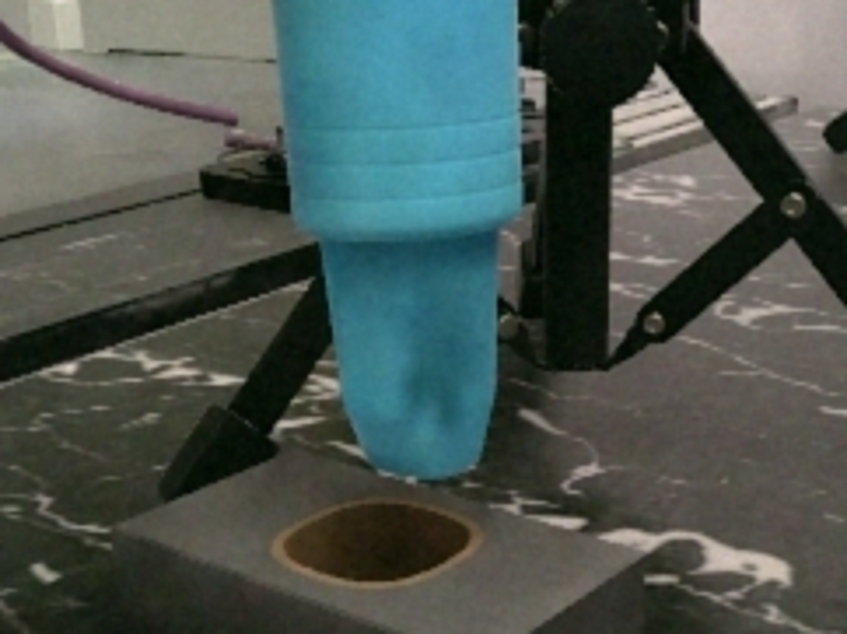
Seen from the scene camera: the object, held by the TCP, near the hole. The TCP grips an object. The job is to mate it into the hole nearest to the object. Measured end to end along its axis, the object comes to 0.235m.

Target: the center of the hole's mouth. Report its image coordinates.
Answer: [378, 540]
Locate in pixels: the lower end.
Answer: [423, 463]
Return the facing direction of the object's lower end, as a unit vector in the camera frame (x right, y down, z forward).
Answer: [0.04, 0.93, 0.37]
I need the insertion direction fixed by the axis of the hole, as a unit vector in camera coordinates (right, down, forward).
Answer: [0.01, 0.91, 0.41]
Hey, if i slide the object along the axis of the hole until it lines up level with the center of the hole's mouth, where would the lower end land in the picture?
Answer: [425, 534]
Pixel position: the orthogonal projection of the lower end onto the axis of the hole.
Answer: [374, 468]
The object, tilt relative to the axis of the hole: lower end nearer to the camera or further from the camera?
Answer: Nearer
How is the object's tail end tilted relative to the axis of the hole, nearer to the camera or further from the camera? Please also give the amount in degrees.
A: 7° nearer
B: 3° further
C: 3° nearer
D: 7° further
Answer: B
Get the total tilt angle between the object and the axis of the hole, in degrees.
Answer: 3°
